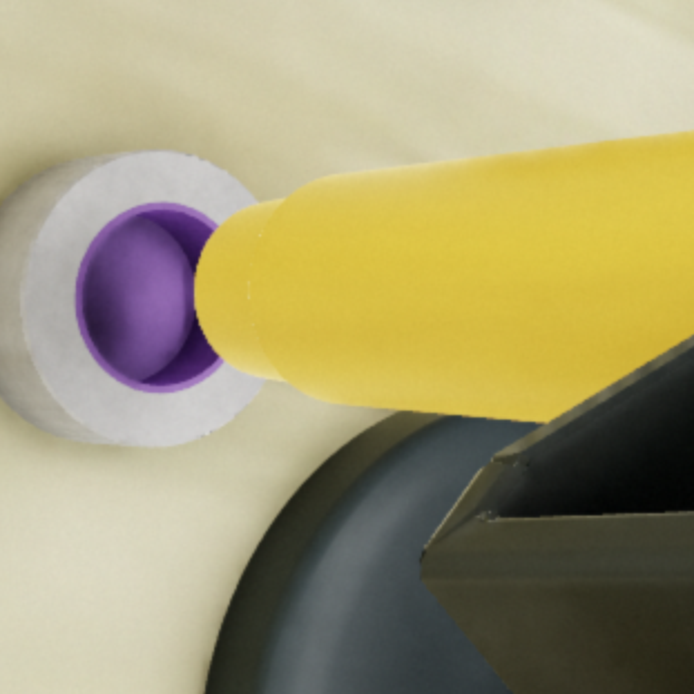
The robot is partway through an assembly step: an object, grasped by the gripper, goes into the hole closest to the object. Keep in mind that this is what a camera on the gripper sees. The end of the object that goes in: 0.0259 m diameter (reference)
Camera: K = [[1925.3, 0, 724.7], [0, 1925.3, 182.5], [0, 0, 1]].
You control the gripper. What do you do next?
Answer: Move the object 0.6 mm toward the bottom of the picture and 2.7 mm away from the viewer. Then guide it straight in.
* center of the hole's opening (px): [164, 297]
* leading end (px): [270, 289]
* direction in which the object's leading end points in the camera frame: [-0.71, 0.05, 0.70]
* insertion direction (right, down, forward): [-0.72, 0.06, 0.69]
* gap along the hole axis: 32.9 mm
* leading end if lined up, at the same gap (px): [287, 294]
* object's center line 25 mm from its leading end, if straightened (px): [378, 286]
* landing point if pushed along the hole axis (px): [147, 293]
